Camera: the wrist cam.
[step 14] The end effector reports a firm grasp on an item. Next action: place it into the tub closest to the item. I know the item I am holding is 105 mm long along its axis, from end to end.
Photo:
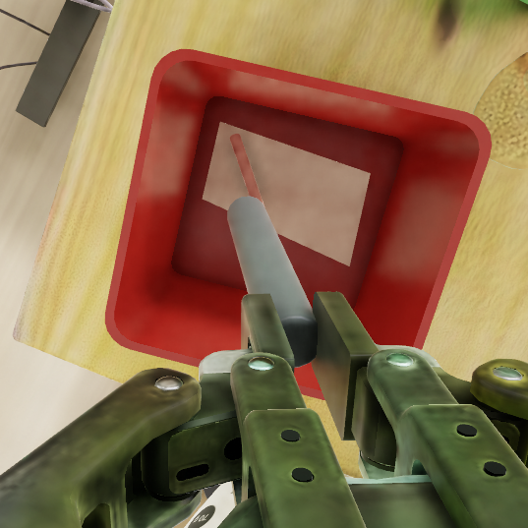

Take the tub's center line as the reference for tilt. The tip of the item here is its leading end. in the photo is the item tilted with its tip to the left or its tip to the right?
left

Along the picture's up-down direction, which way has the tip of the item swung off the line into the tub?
Upward

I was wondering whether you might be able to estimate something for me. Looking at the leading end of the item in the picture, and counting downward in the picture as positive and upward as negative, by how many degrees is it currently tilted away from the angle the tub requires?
-10°

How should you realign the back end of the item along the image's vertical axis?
Tilt it up

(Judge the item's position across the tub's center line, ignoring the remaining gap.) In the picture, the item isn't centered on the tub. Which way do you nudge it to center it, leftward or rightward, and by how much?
Rightward, 15.7 mm

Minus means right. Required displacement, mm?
-15.7 mm

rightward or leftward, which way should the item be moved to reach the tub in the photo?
rightward

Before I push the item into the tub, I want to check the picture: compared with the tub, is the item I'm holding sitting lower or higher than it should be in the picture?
higher

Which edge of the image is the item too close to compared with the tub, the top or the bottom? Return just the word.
top
